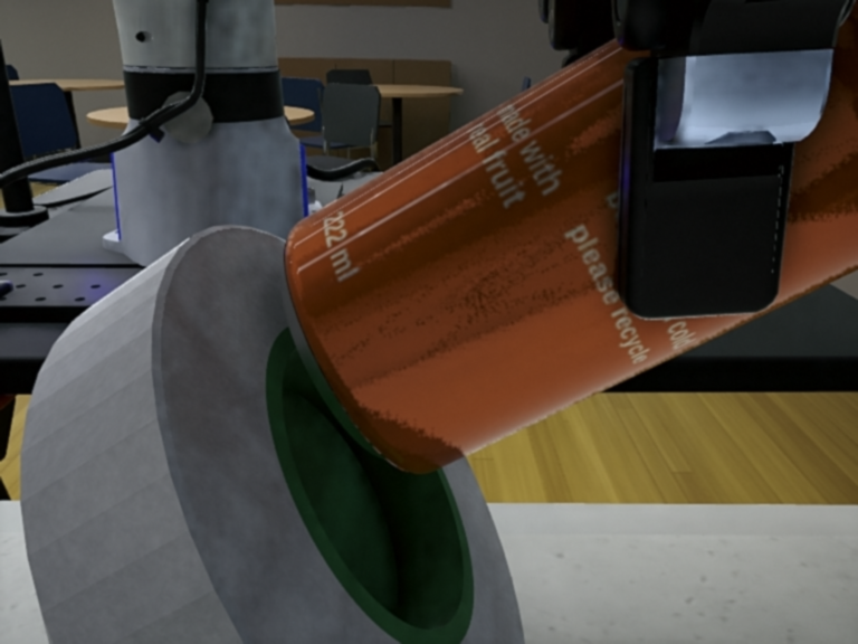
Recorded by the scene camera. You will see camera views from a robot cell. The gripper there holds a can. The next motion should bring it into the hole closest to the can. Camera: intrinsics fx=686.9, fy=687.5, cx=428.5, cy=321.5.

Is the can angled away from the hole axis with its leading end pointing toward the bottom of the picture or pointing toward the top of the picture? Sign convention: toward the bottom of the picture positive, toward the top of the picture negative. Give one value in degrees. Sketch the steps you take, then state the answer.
Leading end at (345, 357)
50 mm back along its center line: (562, 243)
If it were straight, that would be at (556, 231)
The difference has a component of 12.3 px toward the bottom of the picture
At about 5.16 px/mm, that's 12.3 / 5.16 = 2.4 mm
Its rear end leans asin(2.4 / 50) = 3° that way, so its leading end points toward the top of the picture
Answer: -3
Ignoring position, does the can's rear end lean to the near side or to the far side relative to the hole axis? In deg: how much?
3° to the far side
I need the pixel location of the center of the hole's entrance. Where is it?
(382, 473)
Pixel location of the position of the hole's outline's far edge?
(421, 439)
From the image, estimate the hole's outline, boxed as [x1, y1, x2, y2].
[281, 340, 462, 629]
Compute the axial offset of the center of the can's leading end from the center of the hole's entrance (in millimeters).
5.0
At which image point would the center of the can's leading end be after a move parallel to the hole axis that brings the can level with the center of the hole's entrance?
(326, 369)
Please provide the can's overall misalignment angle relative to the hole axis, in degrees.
4
